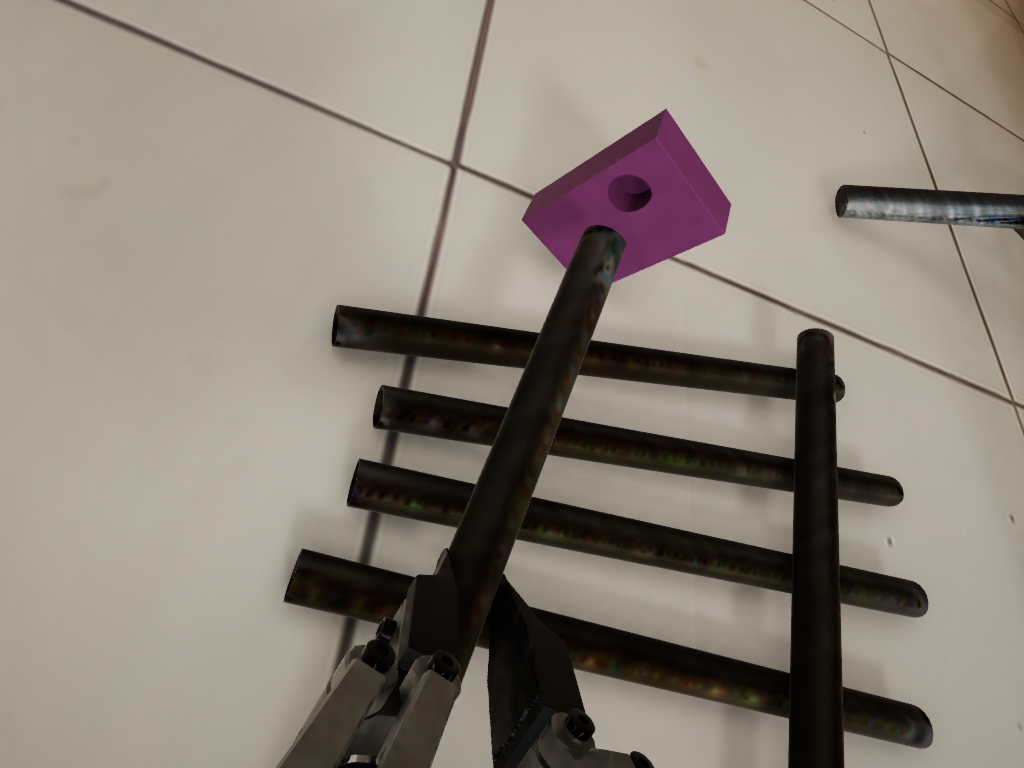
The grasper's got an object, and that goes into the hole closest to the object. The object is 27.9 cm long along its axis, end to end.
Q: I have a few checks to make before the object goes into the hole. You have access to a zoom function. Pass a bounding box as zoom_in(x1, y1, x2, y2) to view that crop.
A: zoom_in(430, 100, 710, 380)
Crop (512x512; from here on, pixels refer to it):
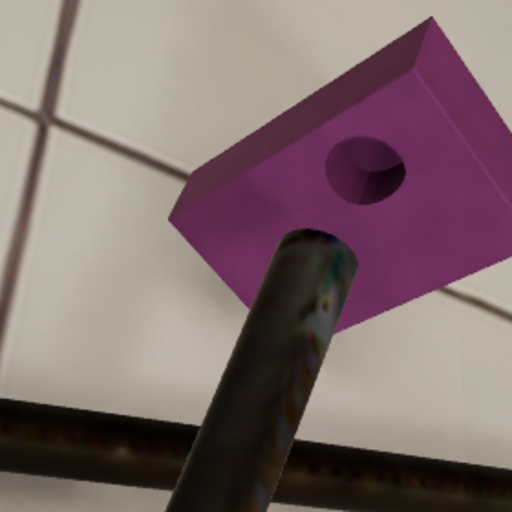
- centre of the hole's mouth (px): x=364, y=171
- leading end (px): x=317, y=259
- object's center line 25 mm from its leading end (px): x=282, y=347
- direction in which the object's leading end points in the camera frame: [0.36, -0.83, 0.43]
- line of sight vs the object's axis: 49°
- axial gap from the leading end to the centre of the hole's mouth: 34.7 mm
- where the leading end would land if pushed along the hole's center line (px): x=353, y=166
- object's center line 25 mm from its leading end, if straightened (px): x=287, y=337
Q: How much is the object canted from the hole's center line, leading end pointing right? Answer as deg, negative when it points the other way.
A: 1
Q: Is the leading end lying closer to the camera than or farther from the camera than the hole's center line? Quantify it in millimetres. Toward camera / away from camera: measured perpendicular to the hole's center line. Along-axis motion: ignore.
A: 0.3 mm closer
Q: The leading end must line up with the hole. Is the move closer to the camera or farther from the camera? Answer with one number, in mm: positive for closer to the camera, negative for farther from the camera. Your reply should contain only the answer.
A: -0.3
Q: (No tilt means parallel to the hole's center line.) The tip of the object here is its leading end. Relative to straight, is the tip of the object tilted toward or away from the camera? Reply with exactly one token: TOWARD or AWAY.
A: TOWARD
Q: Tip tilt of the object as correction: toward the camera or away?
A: As correction, the tip should be tilted 8° away from the camera.
